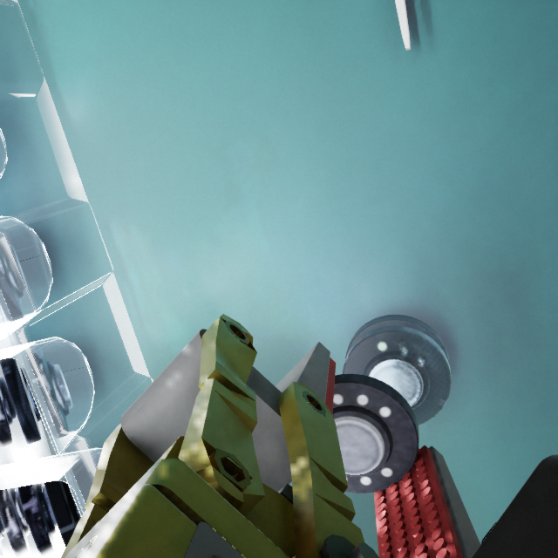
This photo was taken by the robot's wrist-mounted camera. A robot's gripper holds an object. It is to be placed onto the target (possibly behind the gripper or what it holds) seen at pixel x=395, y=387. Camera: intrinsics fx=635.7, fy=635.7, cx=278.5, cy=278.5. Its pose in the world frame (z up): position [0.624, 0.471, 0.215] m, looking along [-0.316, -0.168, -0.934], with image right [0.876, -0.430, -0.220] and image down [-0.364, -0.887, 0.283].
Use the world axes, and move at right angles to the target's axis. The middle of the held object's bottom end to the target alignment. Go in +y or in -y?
-y
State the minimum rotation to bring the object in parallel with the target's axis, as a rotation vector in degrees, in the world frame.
[-1, 1, 0]
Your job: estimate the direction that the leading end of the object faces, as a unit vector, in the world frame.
[0.02, 0.02, -1.00]
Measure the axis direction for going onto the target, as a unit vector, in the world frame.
[0.00, 0.00, -1.00]
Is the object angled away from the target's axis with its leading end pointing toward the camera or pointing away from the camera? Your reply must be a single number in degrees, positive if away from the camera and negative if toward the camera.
-1.7
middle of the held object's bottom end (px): [355, 429]
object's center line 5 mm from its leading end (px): [353, 439]
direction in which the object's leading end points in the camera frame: [0.23, -0.31, 0.92]
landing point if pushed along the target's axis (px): [364, 384]
